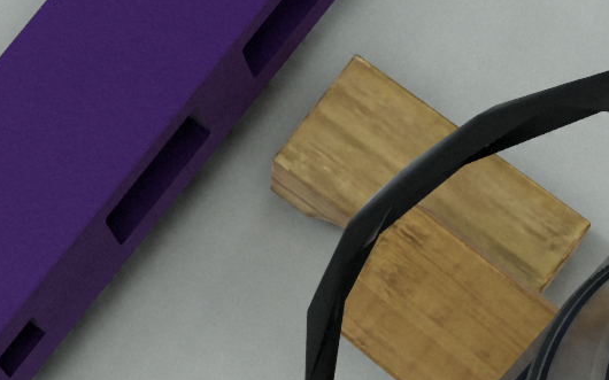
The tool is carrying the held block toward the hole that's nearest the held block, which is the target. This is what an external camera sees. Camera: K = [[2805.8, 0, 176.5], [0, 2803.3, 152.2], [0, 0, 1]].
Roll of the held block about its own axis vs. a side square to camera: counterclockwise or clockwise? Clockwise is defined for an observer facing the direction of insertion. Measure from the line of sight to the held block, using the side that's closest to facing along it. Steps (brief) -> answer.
Across its leading end, its midline runs from (332, 321) to (419, 203)
Square to the camera, that would run from (329, 320) to (422, 204)
So it's rolled about 6° counterclockwise
So: Counterclockwise
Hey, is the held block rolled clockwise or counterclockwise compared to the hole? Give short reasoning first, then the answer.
Across its leading end, its midline runs from (332, 321) to (419, 203)
Matched to the hole, that would run from (325, 316) to (425, 208)
So it's rolled about 16° counterclockwise
So: Counterclockwise
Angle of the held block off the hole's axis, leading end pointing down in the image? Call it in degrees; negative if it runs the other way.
-4
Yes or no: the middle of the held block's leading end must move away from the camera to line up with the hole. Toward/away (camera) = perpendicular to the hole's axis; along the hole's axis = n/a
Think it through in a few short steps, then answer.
Leading end at (375, 262), hole at (158, 176)
Gap along the axis ≈ 47.1 mm
Pushed straight in, it lands at (194, 136)
Its miss has a component of 6.8 px away from the camera
Scale that way ≈ 1.72 px/mm
Offset = 6.8 / 1.72 = 4.0 mm
So: No
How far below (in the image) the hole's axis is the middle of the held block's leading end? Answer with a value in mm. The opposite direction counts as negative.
-10.9
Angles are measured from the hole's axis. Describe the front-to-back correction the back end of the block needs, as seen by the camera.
Leaning away from the camera
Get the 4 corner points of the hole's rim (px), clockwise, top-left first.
(197, 104), (211, 133), (120, 246), (104, 220)
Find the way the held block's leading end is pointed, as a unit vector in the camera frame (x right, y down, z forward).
[-0.69, -0.56, 0.46]
